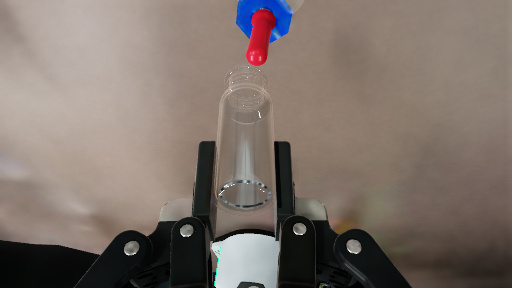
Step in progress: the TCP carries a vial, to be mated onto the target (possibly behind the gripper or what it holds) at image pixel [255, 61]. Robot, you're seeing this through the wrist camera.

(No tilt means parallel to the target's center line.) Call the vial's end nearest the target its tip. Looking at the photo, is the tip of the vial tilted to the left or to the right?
To the left.
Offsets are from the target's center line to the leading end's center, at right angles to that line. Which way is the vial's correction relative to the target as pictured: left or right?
Right
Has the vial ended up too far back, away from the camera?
No
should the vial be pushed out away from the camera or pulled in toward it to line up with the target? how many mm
pushed out away from the camera, 2.6 mm
